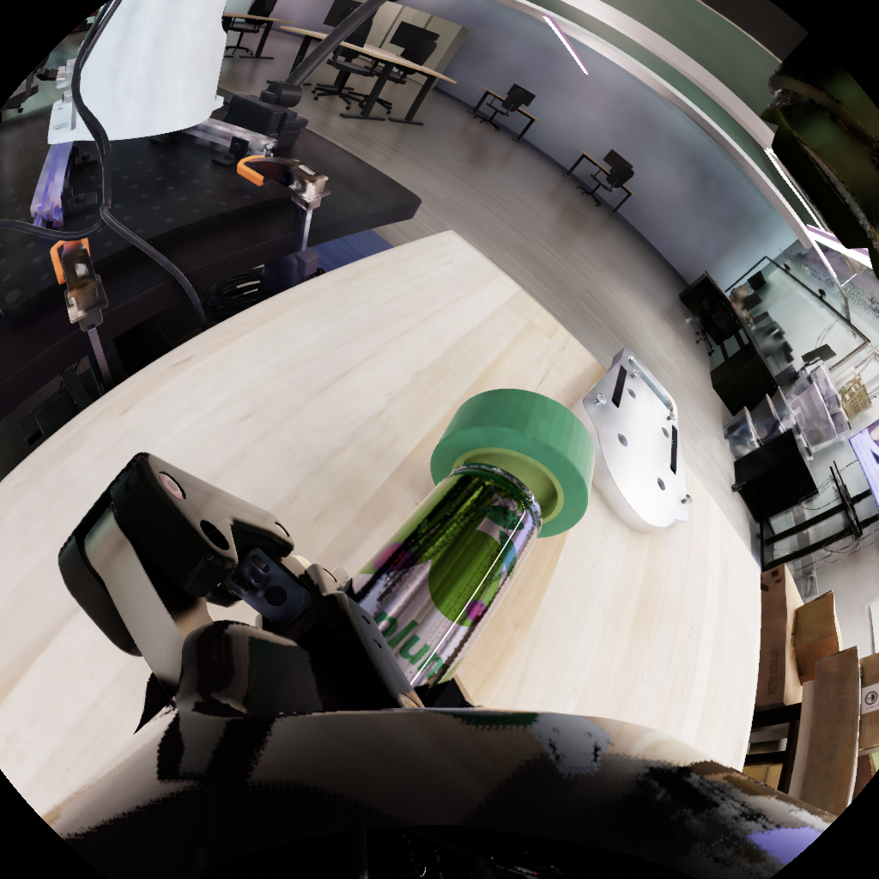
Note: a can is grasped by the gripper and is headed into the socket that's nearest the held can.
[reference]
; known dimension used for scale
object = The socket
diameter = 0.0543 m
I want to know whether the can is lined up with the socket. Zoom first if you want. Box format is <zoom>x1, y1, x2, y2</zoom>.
<zoom>320, 380, 660, 720</zoom>
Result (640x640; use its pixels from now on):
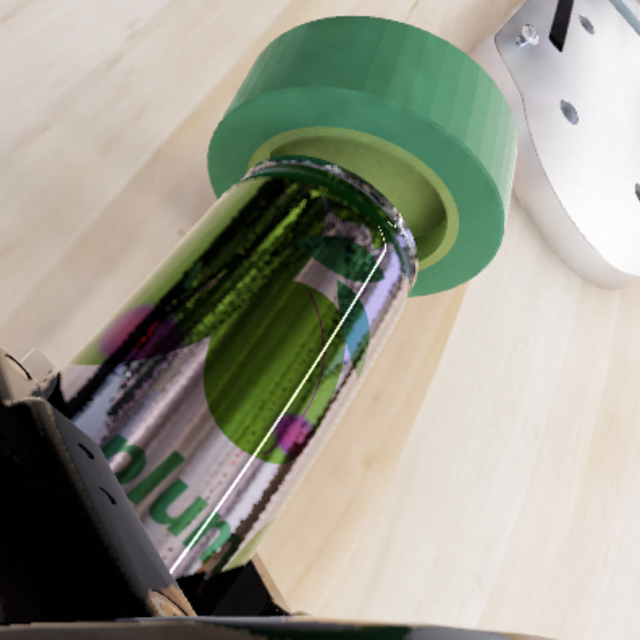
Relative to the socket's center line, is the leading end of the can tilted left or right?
Right
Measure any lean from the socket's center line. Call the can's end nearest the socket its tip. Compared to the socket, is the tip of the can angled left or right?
Right.
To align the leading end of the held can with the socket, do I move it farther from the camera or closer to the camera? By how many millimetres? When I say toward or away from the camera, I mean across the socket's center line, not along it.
4.9 mm farther
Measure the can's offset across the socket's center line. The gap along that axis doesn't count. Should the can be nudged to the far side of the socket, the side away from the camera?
Yes
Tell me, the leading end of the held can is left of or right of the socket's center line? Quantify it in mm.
3.5 mm left
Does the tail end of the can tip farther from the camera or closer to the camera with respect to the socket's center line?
Closer
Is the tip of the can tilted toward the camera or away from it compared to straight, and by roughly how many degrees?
Away from the camera, 5°
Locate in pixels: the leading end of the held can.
x=324, y=237
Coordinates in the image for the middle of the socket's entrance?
x=349, y=208
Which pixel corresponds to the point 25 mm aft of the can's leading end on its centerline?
x=276, y=304
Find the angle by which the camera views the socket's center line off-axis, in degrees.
52
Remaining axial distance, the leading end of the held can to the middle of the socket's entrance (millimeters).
15.2 mm
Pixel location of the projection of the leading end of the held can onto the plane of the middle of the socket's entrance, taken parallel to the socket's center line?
x=341, y=193
